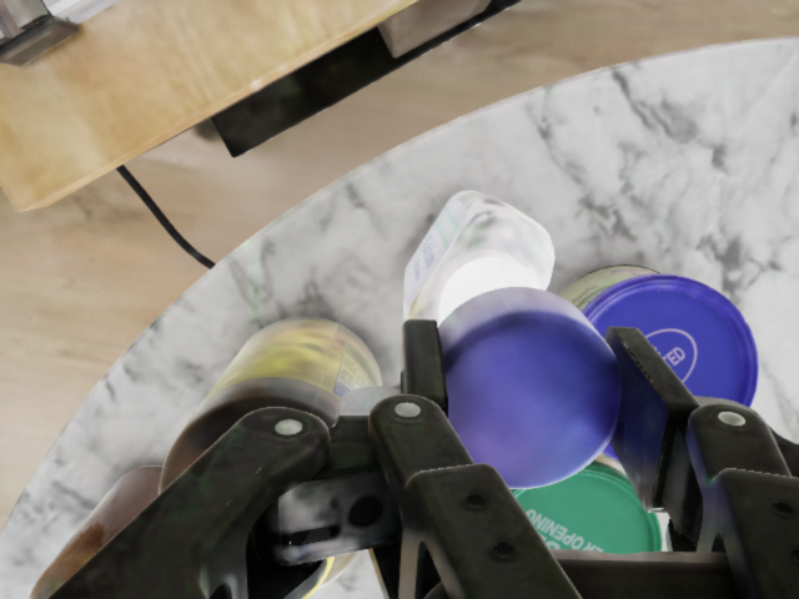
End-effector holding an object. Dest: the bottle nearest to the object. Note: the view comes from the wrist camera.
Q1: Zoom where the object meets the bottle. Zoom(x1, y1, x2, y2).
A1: zoom(340, 150, 690, 500)
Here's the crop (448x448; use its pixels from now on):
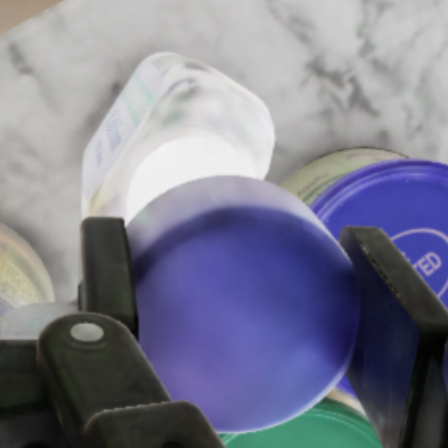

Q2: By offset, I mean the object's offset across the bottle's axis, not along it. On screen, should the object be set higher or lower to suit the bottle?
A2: lower
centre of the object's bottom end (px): [220, 282]
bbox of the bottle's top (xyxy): [126, 136, 262, 269]
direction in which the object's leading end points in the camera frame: [-0.05, -0.31, 0.95]
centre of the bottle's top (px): [194, 203]
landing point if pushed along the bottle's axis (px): [169, 177]
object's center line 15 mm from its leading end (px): [237, 320]

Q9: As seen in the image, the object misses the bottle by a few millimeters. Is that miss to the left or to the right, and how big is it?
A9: To the left, 6.8 mm

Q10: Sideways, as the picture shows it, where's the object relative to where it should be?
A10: Too far left

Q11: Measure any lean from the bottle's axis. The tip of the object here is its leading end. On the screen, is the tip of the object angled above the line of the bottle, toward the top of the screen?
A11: Yes
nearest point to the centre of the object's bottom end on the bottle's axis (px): [258, 321]
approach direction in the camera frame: [0.00, -0.21, 0.98]
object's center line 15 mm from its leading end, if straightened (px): [233, 310]
